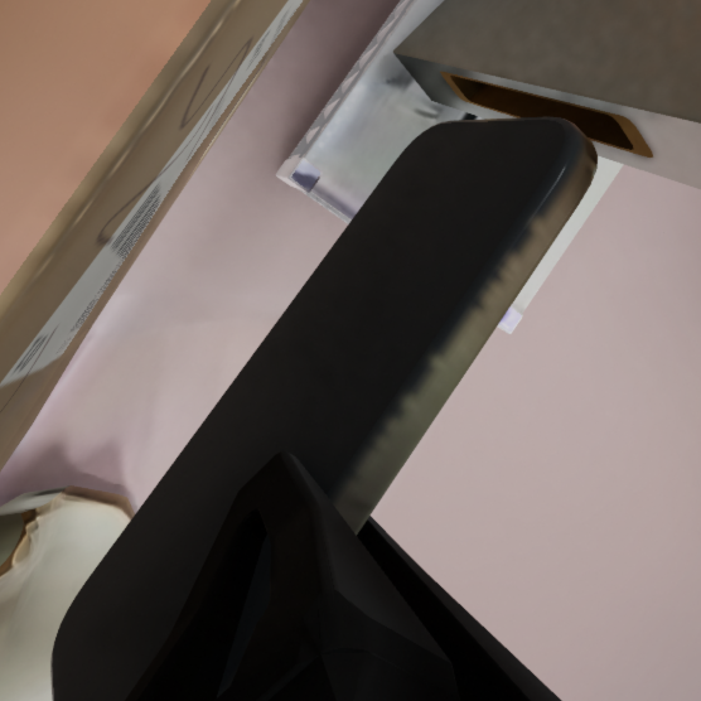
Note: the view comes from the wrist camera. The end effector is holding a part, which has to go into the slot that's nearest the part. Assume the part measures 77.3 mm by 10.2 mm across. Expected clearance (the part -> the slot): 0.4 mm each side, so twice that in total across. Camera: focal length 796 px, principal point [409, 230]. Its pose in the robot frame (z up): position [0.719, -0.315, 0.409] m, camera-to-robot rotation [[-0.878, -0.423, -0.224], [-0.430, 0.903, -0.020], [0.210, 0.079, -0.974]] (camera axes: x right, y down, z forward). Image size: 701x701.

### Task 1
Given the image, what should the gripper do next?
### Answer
Swing the part's tail end 9 degrees left and 6 degrees away from the camera, pivoting on its leading end. Turn it 6 degrees clockwise, as seen from its tail end. Move the part 6.7 mm away from the camera. Then slide it straight in.
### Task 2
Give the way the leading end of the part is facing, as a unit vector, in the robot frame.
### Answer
[-0.21, -0.97, -0.12]
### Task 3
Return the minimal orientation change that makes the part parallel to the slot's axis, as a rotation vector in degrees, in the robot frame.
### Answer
[-7, 2, -7]
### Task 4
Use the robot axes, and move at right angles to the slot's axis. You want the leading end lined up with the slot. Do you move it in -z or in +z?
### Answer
-z
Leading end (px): [507, 128]
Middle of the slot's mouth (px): [528, 107]
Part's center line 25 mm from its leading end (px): [450, 208]
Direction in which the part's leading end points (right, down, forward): [0.57, -0.80, 0.19]
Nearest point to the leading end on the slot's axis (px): [502, 133]
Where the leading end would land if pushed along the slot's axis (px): [534, 101]
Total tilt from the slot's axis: 10 degrees
